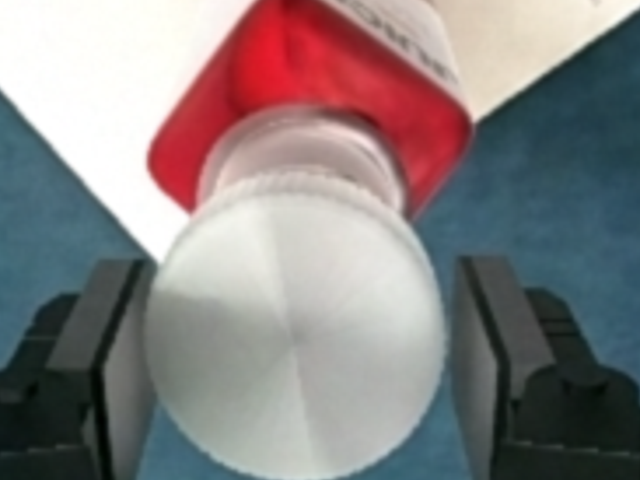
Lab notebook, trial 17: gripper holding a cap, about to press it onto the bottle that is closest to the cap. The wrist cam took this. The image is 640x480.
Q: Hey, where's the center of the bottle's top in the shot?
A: (302, 255)
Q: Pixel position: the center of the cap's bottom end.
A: (298, 308)
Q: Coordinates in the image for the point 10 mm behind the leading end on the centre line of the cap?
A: (296, 327)
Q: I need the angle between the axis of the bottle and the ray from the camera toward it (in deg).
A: 28
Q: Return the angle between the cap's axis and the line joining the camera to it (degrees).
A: 15
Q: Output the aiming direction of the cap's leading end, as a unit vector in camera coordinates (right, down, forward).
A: [0.01, -0.22, 0.98]
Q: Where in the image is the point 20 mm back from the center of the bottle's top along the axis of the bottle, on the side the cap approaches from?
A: (300, 315)
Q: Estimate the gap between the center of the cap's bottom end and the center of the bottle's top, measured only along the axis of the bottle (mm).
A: 32
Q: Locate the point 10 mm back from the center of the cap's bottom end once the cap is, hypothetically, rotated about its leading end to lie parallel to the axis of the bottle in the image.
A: (296, 345)
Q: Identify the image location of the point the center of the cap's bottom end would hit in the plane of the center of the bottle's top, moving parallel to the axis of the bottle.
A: (301, 210)
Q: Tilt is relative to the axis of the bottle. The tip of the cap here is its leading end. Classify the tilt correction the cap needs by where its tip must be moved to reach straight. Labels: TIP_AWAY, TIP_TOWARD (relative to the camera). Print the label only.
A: TIP_TOWARD
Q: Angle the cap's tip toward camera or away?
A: toward
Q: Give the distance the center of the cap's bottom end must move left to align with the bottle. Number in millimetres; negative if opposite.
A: 0
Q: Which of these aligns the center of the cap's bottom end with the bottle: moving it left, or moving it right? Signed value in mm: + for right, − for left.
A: 0
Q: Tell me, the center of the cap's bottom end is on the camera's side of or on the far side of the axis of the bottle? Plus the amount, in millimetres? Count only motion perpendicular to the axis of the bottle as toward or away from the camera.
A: 9 mm to the camera's side
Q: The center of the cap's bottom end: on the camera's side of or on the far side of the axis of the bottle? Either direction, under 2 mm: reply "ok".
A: camera's side
